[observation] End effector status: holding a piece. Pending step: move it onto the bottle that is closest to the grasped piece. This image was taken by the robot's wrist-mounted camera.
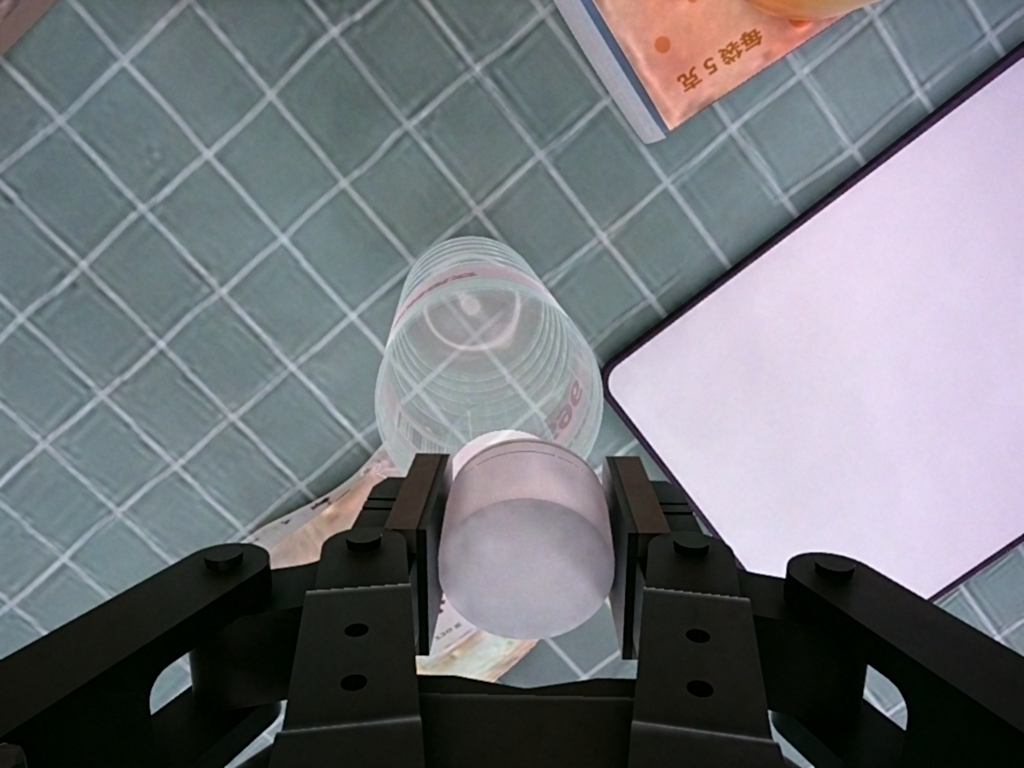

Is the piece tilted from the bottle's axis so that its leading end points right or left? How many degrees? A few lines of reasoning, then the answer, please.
Leading end at (526, 506)
20 mm back along its center line: (525, 570)
If it were straight, that would be at (538, 556)
The difference has a component of 15.0 px left
At about 5.8 px/mm, that's 15.0 / 5.8 = 2.6 mm
Its back end leans asin(2.6 / 20) = 7° that way, so its leading end points right
=> 7° right
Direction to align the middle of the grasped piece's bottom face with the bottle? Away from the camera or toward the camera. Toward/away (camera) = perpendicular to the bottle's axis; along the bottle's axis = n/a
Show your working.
Leading end at (526, 506), bottle at (506, 488)
Gap along the axis ≈ 13.3 mm
Pushed straight on, it lands at (520, 480)
Its miss has a component of 4.5 px toward the camera
Scale that way ≈ 4.36 px/mm
Offset = 4.5 / 4.36 = 1.0 mm
=> Away
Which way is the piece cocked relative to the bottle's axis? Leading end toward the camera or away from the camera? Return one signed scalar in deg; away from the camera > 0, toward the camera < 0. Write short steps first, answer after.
Leading end at (526, 506)
20 mm back along its center line: (525, 570)
If it were straight, that would be at (538, 556)
The difference has a component of 11.8 px away from the camera
At about 5.18 px/mm, that's 11.8 / 5.18 = 2.3 mm
Its back end leans asin(2.3 / 20) = 7° that way, so its leading end points toward the camera
=> -7
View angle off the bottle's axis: 24°
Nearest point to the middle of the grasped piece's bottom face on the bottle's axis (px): (511, 515)
